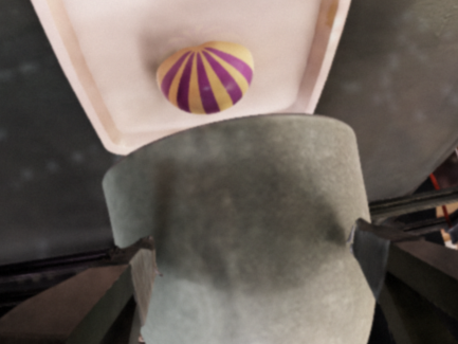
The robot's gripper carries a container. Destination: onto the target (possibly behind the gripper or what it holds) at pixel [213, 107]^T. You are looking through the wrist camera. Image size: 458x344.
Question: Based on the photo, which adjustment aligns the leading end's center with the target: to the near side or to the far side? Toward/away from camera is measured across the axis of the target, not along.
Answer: Far side

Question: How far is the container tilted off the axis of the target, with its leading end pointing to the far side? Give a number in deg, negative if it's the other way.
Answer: -9

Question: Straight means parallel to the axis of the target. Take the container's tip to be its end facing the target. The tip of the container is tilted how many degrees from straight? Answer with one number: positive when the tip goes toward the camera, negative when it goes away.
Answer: +9°
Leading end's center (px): [231, 165]
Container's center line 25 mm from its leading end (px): [241, 214]
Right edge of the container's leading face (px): [352, 142]
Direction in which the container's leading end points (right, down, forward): [-0.18, -0.96, 0.21]
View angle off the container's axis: 74°
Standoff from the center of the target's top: 41.0 mm
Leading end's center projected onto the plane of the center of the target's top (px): [217, 97]
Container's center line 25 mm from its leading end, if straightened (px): [240, 212]
